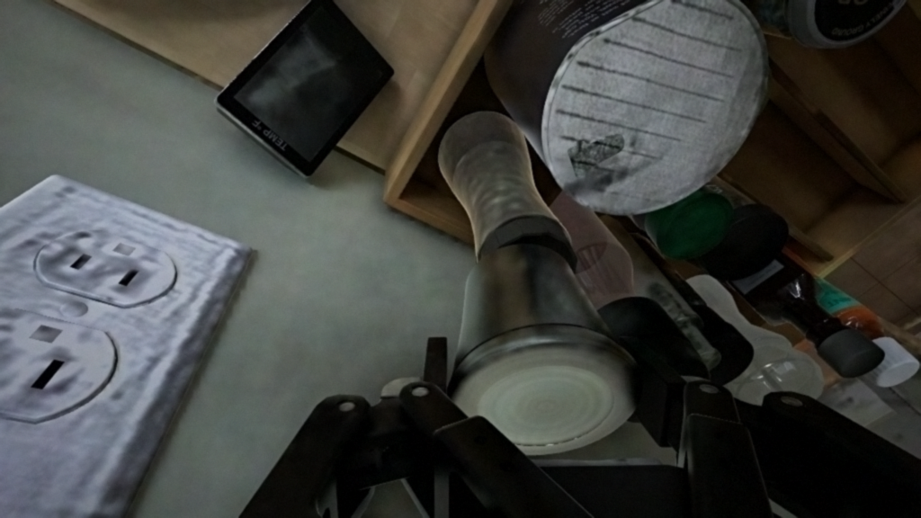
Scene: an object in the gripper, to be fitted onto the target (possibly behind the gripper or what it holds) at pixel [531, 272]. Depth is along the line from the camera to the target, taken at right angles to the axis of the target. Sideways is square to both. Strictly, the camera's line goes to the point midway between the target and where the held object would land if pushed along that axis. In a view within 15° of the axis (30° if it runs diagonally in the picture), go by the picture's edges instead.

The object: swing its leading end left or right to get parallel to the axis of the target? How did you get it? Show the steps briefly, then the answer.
Leading end at [519, 287]
50 mm back along its center line: [538, 380]
If it were straight, that would be at [551, 377]
The difference has a component of 13.2 px left
At about 2.86 px/mm, that's 13.2 / 2.86 = 4.6 mm
Its back end leans asin(4.6 / 50) = 5° that way, so its leading end points right
Answer: left
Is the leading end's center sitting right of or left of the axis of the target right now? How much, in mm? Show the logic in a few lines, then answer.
Leading end at [519, 287], target at [531, 272]
Gap along the axis ≈ 8.4 mm
Pushed straight on, it lands at [514, 275]
Its miss has a component of 16.5 px left
Scale that way ≈ 2.18 px/mm
Offset = 16.5 / 2.18 = 7.6 mm
Answer: left, 7.6 mm
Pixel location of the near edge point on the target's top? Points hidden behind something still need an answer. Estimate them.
[517, 235]
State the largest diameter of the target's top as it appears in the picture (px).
95 px
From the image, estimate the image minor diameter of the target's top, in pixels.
71 px
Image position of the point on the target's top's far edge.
[542, 304]
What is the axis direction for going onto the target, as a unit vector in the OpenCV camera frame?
[-0.12, -0.58, 0.81]
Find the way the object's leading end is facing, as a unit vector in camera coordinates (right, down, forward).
[-0.03, -0.60, 0.80]
